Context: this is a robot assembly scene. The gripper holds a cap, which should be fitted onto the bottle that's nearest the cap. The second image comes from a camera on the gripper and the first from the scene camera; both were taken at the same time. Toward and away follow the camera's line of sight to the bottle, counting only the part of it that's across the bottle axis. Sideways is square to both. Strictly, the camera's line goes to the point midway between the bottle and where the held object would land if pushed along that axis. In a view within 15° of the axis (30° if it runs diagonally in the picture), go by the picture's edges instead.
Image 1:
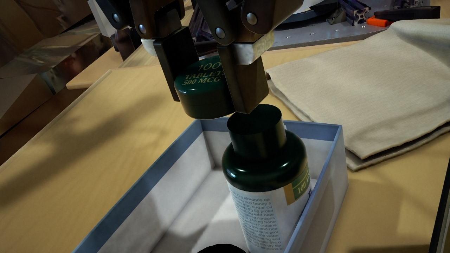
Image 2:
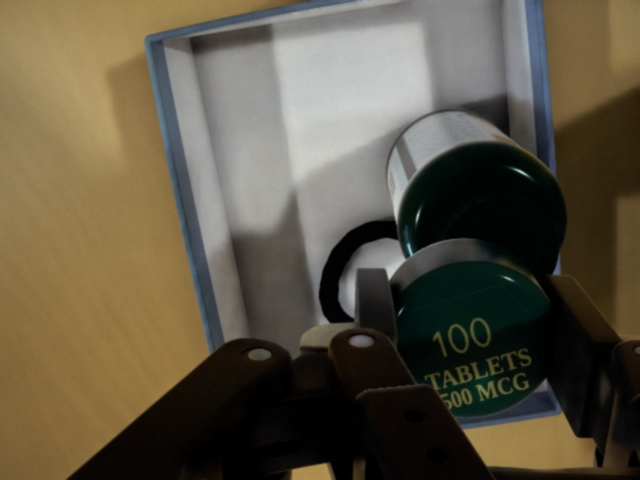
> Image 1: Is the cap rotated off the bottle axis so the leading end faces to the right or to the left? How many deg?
1.5° right
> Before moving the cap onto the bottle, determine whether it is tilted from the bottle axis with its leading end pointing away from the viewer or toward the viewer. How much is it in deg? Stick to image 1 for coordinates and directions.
0.8° away
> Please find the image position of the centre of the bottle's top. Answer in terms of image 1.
(253, 118)
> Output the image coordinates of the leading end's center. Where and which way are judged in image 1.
(219, 99)
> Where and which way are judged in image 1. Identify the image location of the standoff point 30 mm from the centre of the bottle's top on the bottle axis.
(242, 70)
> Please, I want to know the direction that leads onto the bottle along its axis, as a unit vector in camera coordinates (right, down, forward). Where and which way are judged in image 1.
[0.24, 0.82, 0.51]
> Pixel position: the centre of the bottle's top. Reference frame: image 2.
(499, 254)
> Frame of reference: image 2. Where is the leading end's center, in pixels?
(459, 312)
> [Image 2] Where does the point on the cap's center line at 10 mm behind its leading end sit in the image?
(465, 330)
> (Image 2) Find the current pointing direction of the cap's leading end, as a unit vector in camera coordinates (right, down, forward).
[0.05, -0.34, 0.94]
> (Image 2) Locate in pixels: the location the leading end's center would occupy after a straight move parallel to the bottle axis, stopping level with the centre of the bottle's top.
(450, 287)
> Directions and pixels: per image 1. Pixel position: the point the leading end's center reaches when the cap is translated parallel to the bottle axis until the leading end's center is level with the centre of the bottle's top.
(226, 124)
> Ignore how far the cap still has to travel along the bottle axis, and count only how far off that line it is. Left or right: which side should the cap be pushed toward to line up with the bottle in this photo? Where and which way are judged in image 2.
right
